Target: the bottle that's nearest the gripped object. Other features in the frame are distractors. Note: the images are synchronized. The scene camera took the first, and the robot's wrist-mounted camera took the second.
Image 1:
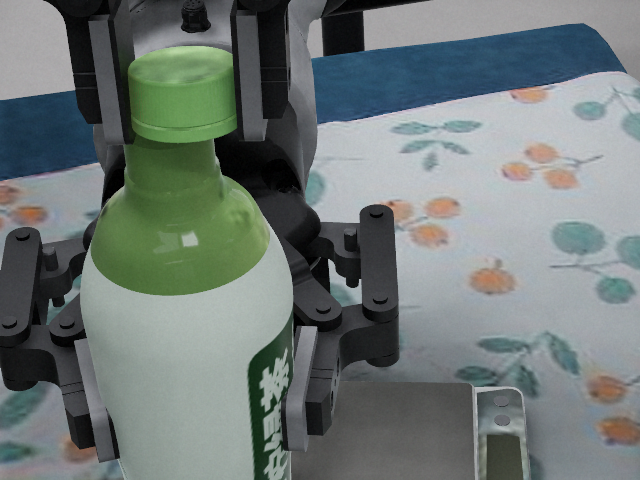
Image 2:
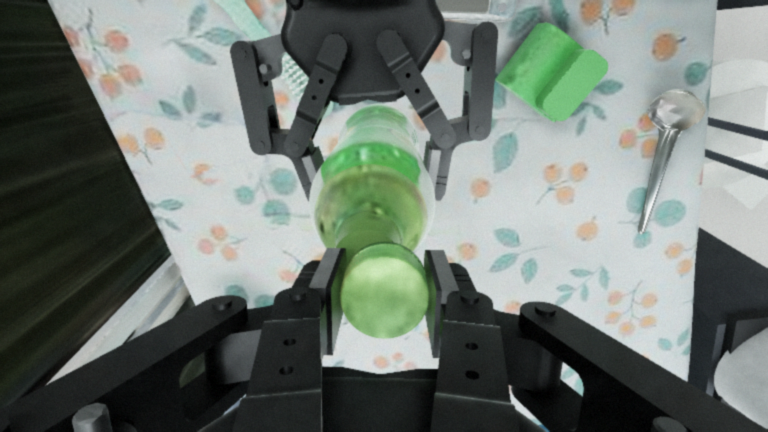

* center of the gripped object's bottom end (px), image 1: (187, 121)
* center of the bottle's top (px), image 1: (166, 124)
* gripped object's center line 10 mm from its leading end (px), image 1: (185, 87)
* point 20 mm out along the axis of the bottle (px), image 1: (158, 61)
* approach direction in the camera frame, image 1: [0.05, 0.80, 0.60]
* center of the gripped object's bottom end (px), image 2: (385, 280)
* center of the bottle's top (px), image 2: (366, 260)
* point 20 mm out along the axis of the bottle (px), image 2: (363, 289)
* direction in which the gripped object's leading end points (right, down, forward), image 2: [0.01, -0.21, 0.98]
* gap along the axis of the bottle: 4 mm
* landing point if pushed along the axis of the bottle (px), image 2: (385, 274)
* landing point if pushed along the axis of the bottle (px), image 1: (189, 135)
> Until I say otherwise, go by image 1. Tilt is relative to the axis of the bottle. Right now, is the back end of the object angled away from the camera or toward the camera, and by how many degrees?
Away from the camera, 10 degrees
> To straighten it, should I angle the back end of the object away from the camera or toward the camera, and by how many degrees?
Toward the camera, 10 degrees
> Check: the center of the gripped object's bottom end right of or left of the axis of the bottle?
right
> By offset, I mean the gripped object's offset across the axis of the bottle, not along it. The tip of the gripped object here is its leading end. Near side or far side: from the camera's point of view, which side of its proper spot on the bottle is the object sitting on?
Near side
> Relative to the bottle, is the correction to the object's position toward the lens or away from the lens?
Away from the lens
